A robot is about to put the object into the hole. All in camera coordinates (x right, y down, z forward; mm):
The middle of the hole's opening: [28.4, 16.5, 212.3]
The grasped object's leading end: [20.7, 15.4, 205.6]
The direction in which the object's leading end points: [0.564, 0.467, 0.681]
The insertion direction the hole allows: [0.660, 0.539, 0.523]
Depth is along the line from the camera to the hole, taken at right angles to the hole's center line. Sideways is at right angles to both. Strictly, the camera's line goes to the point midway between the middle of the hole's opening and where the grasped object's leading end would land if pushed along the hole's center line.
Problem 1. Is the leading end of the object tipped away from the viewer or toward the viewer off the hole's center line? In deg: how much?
away, 11°
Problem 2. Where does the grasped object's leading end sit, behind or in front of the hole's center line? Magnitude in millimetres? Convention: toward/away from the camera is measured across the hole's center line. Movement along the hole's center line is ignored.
in front, 2.3 mm
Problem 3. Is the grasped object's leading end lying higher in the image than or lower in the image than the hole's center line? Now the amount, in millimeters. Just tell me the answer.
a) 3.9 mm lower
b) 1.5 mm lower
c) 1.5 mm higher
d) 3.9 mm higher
a
